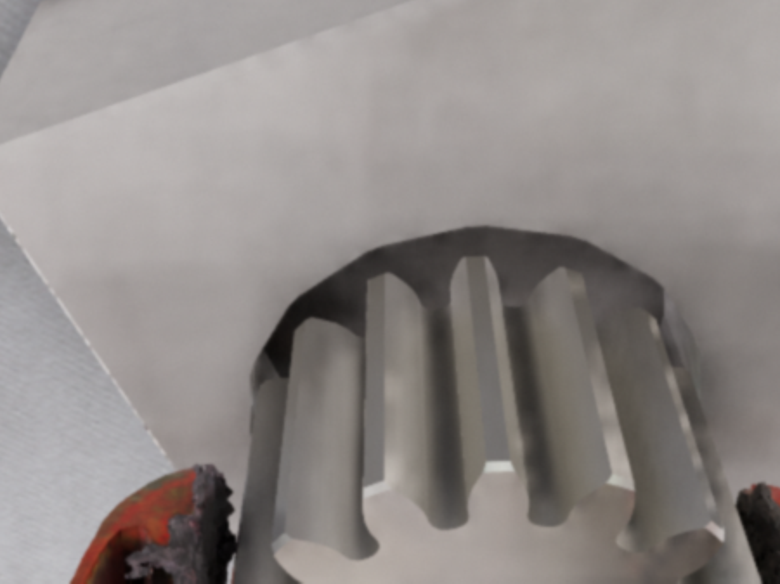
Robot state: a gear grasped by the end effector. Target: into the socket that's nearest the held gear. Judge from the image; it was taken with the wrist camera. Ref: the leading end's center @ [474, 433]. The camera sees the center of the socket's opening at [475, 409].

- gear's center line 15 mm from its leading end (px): [485, 558]
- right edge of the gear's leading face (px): [695, 409]
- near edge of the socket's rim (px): [450, 228]
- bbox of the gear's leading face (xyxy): [257, 252, 692, 578]
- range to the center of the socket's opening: 11.9 cm
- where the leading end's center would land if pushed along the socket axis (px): [469, 394]
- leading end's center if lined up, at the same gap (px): [480, 448]
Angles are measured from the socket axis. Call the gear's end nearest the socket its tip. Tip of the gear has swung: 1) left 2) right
2
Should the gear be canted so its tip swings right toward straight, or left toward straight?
Left
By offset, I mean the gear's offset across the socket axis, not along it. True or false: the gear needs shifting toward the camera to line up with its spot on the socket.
False
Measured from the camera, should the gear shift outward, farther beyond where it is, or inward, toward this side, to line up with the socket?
Outward
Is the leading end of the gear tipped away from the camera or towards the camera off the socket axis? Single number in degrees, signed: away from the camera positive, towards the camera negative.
2
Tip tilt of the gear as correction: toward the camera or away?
As correction, the tip should be tilted 2° toward the camera.
